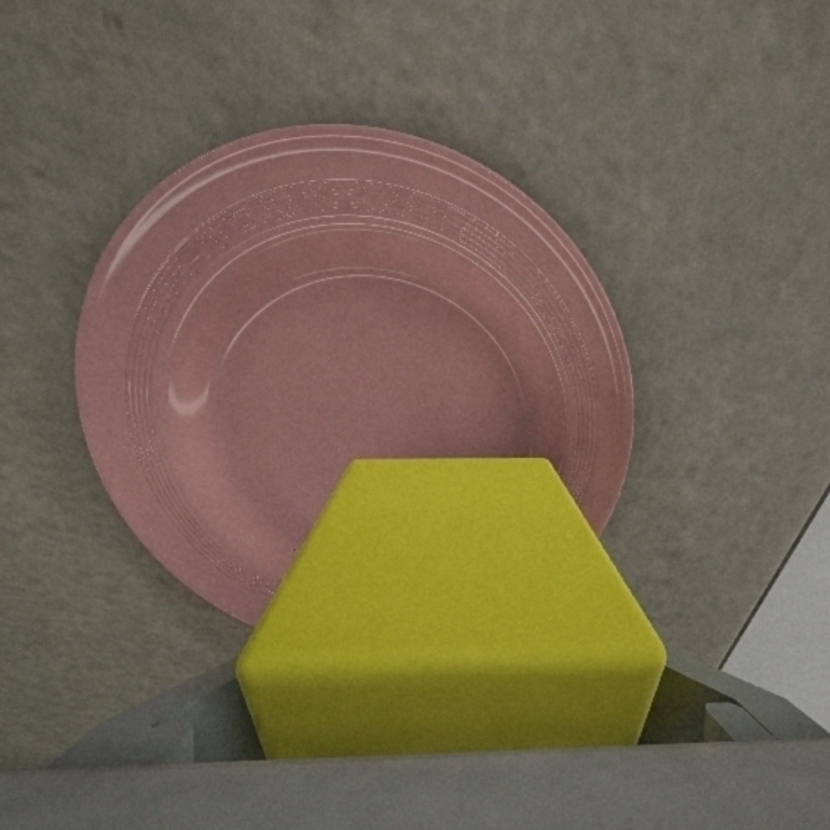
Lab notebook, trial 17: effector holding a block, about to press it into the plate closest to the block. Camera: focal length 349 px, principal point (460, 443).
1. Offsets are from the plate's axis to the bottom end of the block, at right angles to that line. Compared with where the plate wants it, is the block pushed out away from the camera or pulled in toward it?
Pushed out
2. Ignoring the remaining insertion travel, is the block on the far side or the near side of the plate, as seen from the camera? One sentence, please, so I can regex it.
It is on the far side.
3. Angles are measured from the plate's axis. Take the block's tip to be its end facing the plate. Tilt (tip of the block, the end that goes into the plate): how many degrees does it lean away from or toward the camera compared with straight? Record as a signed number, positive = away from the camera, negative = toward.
-2.7°
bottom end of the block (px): (450, 538)
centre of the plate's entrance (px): (366, 458)
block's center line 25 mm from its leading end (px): (451, 599)
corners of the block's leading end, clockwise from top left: (350, 457), (548, 455), (530, 603), (369, 607)
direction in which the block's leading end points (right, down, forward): [-0.04, -0.39, 0.92]
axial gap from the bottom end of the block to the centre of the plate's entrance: 24.0 mm
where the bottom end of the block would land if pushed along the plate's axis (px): (450, 501)
